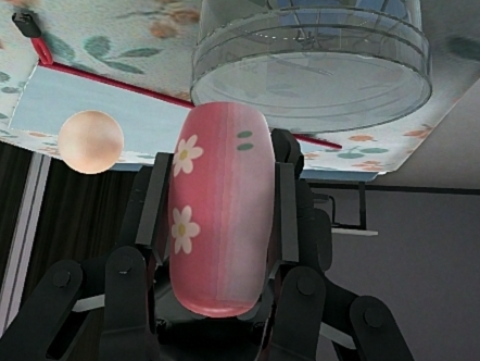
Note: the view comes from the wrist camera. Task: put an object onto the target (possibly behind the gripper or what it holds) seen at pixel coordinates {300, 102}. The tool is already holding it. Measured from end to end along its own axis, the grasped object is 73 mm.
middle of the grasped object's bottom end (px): (225, 120)
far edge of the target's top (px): (290, 132)
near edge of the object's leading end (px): (222, 101)
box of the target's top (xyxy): [189, 47, 433, 132]
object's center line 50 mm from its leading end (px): (218, 244)
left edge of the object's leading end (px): (186, 120)
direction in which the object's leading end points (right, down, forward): [0.09, -0.91, 0.41]
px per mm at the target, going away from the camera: 0.9
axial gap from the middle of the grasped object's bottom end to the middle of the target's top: 10.3 mm
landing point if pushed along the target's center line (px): (227, 97)
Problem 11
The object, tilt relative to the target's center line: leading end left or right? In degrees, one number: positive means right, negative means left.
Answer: -1
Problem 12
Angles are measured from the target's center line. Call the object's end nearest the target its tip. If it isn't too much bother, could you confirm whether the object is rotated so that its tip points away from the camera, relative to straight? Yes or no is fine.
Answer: Yes
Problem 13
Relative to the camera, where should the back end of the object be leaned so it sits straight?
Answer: Away from the camera
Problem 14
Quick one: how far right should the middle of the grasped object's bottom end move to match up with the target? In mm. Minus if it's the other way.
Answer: 30.4
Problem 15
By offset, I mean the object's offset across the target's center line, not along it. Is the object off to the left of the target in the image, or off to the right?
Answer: It's off to the left.
